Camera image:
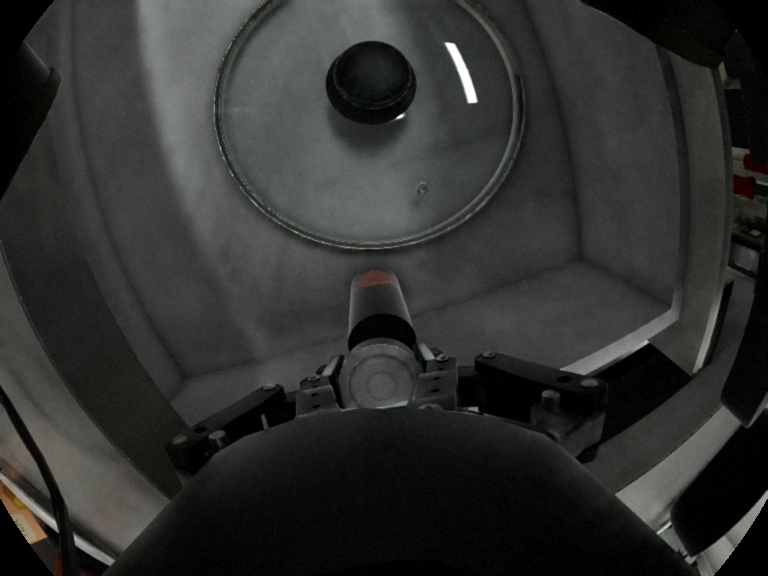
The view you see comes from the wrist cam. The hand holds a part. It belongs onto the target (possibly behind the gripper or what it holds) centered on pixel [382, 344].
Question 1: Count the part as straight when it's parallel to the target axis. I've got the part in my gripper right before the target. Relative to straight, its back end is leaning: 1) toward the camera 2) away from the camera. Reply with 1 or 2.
1
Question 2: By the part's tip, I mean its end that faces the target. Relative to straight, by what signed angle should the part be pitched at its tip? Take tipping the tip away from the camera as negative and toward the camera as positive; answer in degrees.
+19°
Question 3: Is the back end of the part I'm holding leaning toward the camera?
Yes.
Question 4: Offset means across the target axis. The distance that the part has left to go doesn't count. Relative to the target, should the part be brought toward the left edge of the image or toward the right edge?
It should be brought toward the right edge.
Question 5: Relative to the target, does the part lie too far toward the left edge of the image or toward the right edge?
It lies too far toward the left edge.
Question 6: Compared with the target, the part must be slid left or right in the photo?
Right
